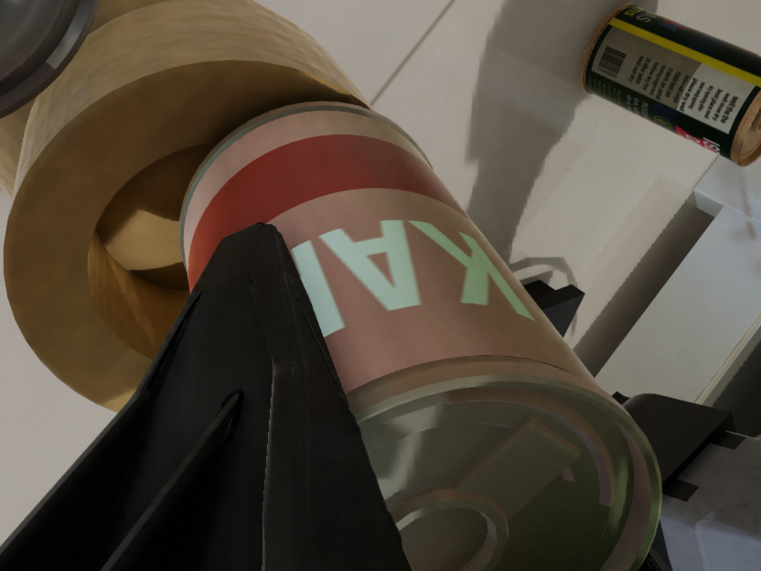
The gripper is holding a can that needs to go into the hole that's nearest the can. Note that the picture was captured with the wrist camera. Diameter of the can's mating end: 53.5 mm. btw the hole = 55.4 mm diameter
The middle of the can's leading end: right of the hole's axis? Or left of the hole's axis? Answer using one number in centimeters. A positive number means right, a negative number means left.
1.94
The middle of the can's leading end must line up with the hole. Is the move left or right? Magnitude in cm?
left, 1.94 cm
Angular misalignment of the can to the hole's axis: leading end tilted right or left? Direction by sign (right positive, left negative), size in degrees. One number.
1
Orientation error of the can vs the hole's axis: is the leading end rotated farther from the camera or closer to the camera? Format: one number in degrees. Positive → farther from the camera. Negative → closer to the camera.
1
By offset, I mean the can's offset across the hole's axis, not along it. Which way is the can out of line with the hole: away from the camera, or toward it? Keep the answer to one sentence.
It is out of line toward the camera.
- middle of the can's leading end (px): (311, 223)
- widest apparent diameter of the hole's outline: 269 px
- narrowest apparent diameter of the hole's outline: 226 px
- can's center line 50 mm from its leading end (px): (379, 385)
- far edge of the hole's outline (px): (263, 361)
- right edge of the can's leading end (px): (434, 180)
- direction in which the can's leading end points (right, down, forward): [-0.18, -0.41, 0.89]
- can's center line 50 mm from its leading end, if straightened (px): (386, 385)
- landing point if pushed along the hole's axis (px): (307, 216)
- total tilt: 1°
